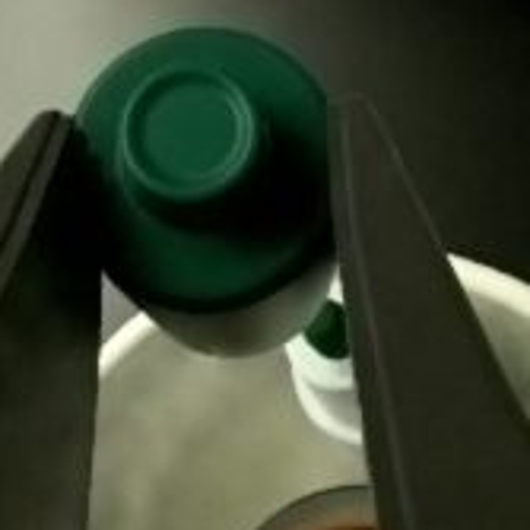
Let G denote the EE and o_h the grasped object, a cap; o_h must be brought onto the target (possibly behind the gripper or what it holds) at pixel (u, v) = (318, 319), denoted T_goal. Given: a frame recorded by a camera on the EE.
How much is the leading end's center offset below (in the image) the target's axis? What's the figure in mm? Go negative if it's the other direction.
-1.5
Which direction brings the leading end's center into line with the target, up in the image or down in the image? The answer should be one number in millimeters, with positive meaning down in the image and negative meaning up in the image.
1.5
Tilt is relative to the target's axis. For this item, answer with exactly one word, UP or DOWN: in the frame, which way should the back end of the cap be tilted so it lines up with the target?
DOWN
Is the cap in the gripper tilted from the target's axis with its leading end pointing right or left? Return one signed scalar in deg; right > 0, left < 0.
-11
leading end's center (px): (232, 249)
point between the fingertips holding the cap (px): (197, 133)
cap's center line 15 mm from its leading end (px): (210, 193)
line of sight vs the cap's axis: 16 deg
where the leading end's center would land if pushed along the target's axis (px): (323, 302)
